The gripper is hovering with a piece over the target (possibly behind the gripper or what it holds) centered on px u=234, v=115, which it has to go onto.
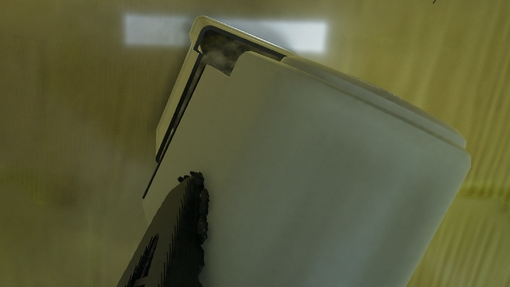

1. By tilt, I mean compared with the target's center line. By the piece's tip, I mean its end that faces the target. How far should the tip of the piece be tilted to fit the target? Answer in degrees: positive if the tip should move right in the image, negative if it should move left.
+11°
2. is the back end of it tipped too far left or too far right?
right
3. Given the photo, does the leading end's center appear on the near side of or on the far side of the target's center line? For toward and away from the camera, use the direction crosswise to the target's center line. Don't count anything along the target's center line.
far side
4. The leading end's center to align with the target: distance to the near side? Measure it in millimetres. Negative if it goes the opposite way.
5.1
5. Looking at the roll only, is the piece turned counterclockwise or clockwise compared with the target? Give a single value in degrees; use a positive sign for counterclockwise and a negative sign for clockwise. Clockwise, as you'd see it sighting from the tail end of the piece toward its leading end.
-5
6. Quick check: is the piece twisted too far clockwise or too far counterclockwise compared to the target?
clockwise
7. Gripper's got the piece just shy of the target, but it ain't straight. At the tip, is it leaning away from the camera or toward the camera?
Away
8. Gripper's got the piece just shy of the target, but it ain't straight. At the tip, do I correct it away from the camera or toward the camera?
Toward
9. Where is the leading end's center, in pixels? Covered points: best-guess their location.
(237, 158)
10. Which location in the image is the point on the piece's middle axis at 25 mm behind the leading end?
(262, 186)
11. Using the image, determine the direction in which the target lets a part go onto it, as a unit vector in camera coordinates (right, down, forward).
[-0.17, -0.37, 0.91]
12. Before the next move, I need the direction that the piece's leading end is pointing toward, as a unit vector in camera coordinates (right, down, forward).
[-0.31, -0.23, 0.92]
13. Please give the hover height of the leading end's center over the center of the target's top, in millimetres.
22.6 mm
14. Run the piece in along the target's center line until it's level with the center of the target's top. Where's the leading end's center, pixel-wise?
(229, 130)
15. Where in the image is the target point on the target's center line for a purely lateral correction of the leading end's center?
(243, 141)
